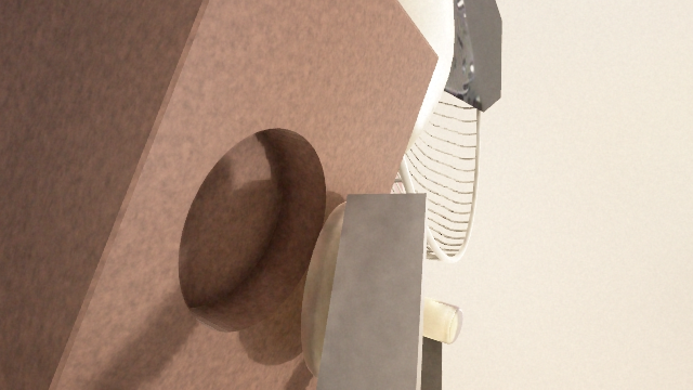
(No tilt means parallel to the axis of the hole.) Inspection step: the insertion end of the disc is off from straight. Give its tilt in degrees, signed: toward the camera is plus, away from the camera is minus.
10°
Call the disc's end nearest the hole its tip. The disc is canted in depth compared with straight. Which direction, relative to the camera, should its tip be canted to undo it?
Away from the camera
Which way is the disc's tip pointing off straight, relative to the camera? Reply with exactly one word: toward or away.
toward
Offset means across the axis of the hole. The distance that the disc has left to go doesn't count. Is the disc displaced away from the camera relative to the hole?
Yes
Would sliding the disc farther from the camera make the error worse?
Yes
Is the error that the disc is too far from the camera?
Yes
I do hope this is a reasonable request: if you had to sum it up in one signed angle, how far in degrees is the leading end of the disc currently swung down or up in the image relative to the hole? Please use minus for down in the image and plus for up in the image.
-12°
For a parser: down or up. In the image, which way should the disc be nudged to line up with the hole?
up
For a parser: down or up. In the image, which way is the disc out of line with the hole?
down
